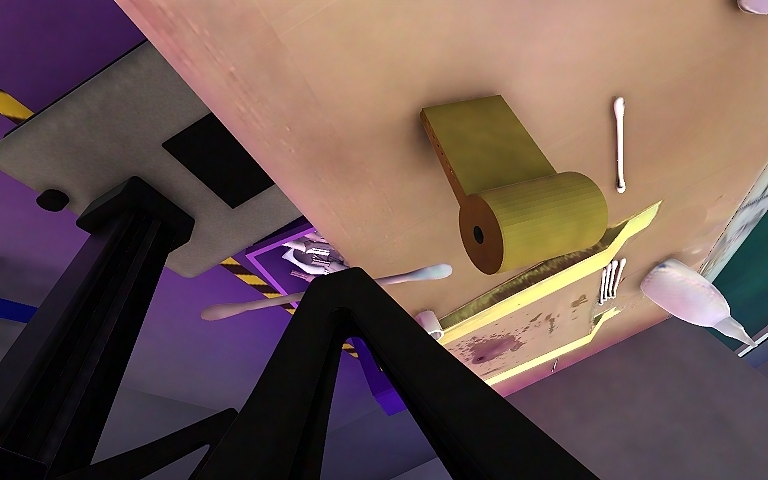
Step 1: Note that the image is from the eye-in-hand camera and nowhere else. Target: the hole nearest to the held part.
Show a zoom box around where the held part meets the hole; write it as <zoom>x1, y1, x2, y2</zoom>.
<zoom>350, 170, 560, 380</zoom>
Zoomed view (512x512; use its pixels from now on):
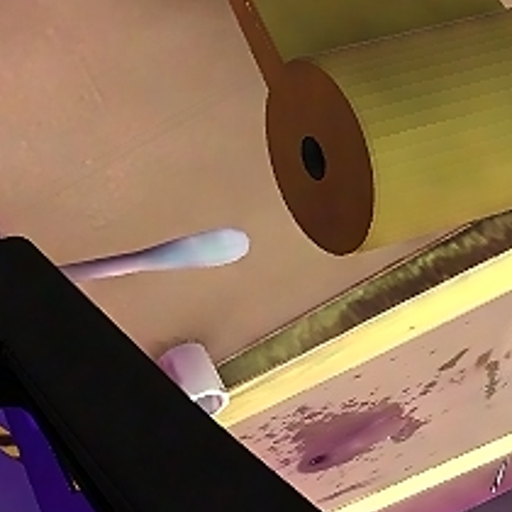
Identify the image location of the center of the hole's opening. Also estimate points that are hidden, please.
[313, 158]
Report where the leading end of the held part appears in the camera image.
[250, 240]
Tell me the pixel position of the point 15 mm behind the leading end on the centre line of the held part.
[122, 263]
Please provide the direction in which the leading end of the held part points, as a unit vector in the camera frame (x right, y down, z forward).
[0.98, -0.18, -0.01]
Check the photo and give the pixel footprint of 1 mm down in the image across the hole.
7.5
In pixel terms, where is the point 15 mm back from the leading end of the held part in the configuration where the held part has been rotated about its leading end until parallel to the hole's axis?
[127, 274]
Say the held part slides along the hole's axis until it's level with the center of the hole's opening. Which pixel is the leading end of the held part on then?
[365, 208]
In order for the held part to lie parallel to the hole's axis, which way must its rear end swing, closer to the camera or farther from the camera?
Closer
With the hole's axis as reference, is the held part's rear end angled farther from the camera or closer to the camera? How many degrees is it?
9.5° farther
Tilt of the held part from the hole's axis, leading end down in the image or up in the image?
Down
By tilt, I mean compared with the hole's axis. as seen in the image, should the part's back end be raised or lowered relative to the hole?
it should be lowered.
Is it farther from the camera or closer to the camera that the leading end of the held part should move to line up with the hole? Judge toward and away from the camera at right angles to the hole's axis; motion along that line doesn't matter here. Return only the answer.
Farther
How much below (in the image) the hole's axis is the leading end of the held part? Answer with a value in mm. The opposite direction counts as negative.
+7.8
